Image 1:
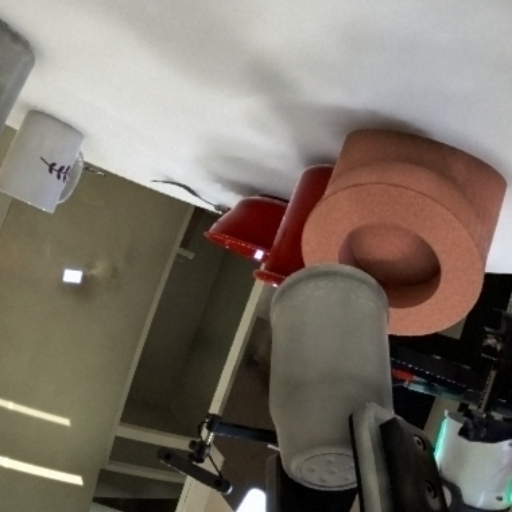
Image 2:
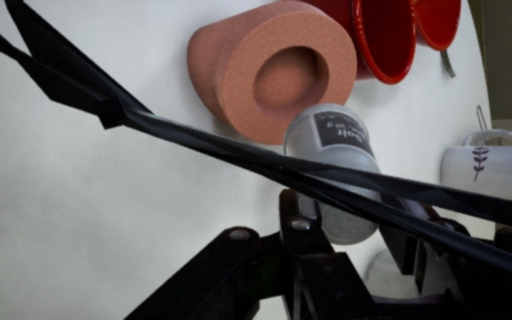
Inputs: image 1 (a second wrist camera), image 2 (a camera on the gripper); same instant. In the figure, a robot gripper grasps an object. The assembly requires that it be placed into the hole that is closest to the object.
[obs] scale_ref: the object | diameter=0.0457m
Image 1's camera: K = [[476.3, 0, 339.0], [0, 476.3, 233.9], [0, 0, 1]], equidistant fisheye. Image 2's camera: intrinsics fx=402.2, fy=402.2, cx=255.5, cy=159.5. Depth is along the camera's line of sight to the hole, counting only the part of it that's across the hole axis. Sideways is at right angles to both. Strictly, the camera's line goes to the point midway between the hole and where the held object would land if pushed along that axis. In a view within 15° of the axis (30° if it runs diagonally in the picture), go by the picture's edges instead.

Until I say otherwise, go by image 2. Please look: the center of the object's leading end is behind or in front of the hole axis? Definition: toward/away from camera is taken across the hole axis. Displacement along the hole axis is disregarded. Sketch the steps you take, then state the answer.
Image 2: leading end at (325, 142), hole at (291, 85)
Image 1: leading end at (329, 310), hole at (388, 268)
Let g be the gap along the axis, d the offset away from image 2's camera, and s the offset to the right in image 2
s ≈ -5.3 mm
In image 2 it looks 35.4 mm out along the axis: 0.57 g + 0.82 d + 0.02 s = 35.4
In image 1 it looks -14.0 mm across the axis (right is positive): -1.0 d + 0.09 s = -14.0
Solving: g = 42.8 mm, d = 13.5 mm
Answer: behind
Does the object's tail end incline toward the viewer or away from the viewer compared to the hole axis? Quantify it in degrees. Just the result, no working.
toward, 20°
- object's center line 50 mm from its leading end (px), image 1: (331, 411)
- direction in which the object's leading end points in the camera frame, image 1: [-0.02, -0.50, 0.87]
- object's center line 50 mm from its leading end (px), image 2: (338, 190)
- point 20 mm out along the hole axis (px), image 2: (304, 101)
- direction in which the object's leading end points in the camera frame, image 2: [0.03, -0.46, 0.89]
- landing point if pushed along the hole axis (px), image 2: (295, 104)
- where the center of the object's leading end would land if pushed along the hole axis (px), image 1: (363, 249)
